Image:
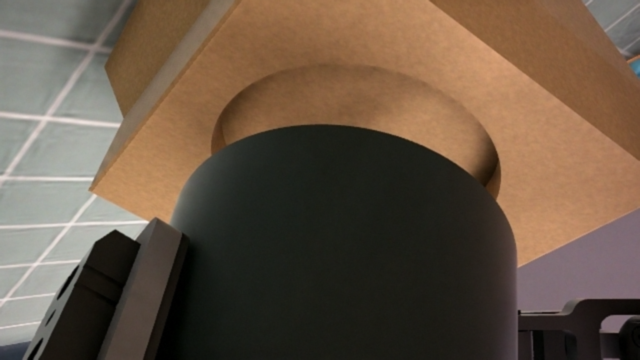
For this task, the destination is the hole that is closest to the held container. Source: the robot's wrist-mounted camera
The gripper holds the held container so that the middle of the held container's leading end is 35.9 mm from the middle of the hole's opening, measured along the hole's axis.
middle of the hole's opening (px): [352, 176]
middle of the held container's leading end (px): [339, 261]
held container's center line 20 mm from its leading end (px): [327, 335]
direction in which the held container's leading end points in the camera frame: [0.15, -0.66, 0.74]
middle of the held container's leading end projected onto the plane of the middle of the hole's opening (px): [359, 146]

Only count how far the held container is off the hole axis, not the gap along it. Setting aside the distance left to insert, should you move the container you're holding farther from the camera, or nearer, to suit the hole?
Farther

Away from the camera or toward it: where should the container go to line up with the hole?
Away from it

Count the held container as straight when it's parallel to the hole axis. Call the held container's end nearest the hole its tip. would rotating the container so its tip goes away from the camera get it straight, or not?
no
